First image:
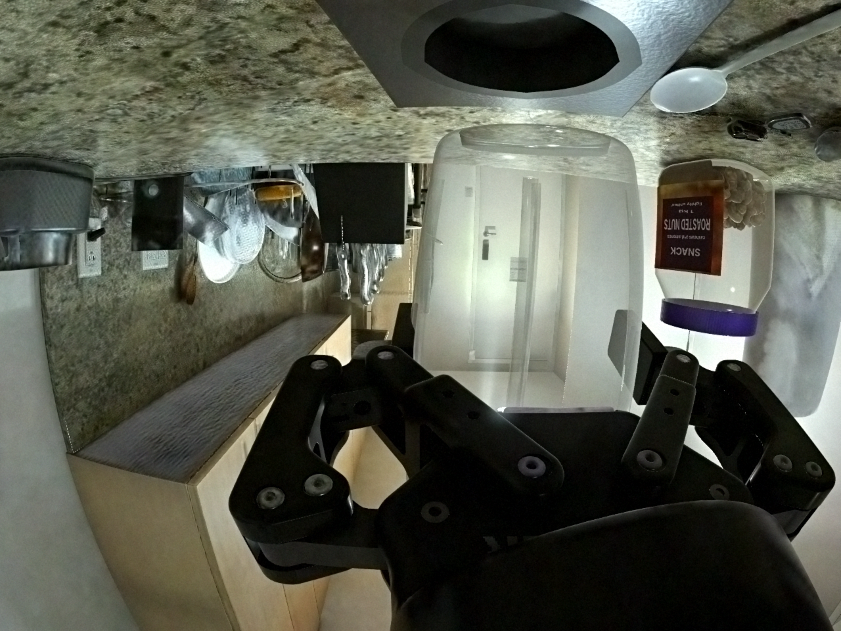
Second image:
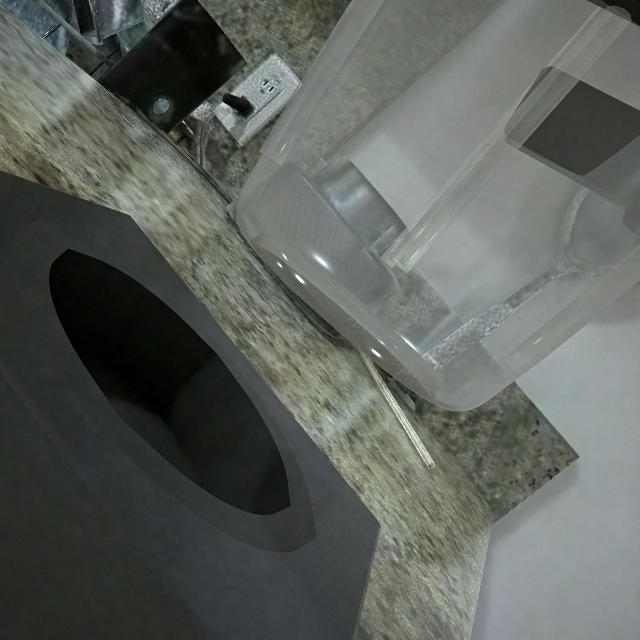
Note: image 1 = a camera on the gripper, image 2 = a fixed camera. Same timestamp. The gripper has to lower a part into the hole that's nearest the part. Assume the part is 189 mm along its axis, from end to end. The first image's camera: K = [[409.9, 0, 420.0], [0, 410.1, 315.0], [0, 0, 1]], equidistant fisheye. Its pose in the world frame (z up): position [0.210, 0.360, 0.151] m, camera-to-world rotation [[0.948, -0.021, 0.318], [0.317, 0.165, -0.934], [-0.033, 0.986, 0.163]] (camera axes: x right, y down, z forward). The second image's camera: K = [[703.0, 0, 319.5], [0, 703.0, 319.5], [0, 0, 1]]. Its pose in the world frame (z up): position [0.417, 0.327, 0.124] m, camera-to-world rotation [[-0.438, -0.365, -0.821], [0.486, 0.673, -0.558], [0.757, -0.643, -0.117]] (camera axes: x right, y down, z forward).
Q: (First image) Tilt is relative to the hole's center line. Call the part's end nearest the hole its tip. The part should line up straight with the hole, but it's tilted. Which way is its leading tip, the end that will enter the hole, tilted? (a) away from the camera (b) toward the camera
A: b
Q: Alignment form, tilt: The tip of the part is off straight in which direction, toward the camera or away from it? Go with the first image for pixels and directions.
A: The tip is off straight by 8° toward the camera.
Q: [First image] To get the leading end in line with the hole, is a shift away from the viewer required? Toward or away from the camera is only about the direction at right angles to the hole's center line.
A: yes
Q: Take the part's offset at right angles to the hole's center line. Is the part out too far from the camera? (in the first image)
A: No
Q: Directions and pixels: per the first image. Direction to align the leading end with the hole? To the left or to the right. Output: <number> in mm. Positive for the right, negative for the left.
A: -4.8
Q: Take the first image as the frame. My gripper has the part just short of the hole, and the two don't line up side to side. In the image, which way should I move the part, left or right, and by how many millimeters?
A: Left, 4.8 mm
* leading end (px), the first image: [535, 135]
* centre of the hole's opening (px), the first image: [520, 57]
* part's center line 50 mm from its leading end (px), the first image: [529, 277]
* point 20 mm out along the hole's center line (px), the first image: [521, 101]
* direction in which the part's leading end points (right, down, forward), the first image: [0.00, -0.95, -0.30]
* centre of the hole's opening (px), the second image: [180, 377]
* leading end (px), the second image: [341, 319]
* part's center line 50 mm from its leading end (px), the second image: [497, 141]
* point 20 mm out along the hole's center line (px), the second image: [244, 322]
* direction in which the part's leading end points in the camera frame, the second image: [-0.65, 0.75, 0.10]
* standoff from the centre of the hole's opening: 37.9 mm
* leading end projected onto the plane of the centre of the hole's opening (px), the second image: [212, 427]
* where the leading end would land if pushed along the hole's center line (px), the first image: [532, 41]
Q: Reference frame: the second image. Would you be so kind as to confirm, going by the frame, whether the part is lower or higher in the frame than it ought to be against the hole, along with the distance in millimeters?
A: Lower, 13.5 mm
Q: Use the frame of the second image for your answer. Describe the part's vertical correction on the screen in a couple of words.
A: Move it up
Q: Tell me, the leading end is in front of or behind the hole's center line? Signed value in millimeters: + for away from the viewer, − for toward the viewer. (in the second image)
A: -5.4
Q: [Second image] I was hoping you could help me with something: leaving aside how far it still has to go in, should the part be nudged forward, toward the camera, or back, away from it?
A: back
